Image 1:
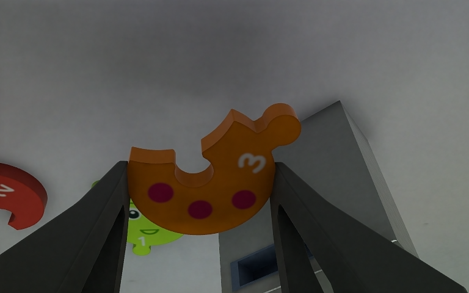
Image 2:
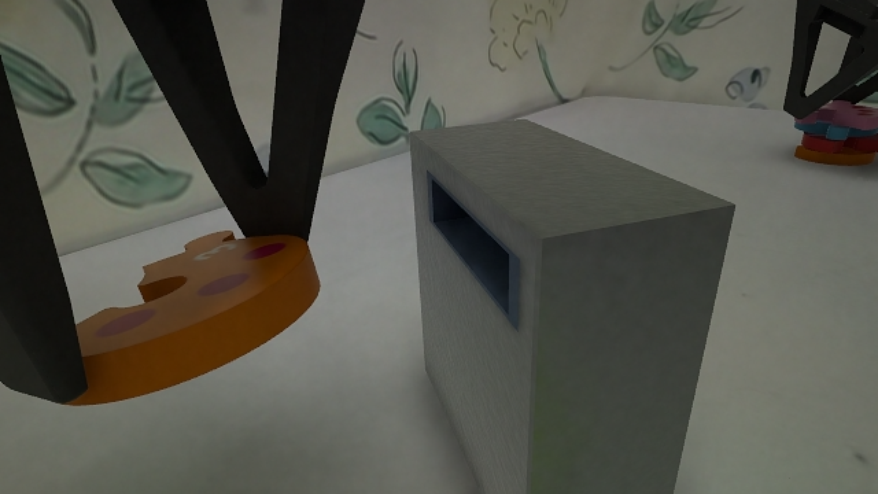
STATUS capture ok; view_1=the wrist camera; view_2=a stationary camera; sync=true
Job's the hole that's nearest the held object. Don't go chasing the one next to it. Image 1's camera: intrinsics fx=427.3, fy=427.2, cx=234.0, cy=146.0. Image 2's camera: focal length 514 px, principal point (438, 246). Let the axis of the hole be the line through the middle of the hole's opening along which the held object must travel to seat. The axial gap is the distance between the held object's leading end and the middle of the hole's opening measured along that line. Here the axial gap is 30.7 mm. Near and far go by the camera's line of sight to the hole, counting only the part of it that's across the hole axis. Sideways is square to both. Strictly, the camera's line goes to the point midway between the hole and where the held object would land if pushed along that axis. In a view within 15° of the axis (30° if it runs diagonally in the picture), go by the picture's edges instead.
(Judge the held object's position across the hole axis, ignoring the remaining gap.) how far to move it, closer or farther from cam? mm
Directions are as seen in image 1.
closer, 2 mm
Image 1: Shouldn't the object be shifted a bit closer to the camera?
Yes
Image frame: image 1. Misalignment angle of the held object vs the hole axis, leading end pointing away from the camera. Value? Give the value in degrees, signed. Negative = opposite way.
-4.2
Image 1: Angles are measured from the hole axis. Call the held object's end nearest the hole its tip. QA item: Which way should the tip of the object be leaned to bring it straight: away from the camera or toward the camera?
The tip should be leaned 4.2° away from the camera.
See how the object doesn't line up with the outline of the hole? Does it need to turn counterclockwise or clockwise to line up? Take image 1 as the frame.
clockwise
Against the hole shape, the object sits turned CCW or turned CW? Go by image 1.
CCW
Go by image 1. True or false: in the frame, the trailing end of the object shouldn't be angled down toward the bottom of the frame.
False
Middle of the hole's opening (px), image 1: (284, 254)
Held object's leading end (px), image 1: (239, 217)
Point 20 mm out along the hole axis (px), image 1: (257, 232)
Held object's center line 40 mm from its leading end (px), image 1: (174, 142)
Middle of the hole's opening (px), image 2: (463, 235)
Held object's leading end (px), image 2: (314, 268)
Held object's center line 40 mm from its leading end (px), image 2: (99, 326)
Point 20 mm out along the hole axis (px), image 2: (368, 251)
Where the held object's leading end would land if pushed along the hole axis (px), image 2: (464, 242)
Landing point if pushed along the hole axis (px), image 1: (282, 251)
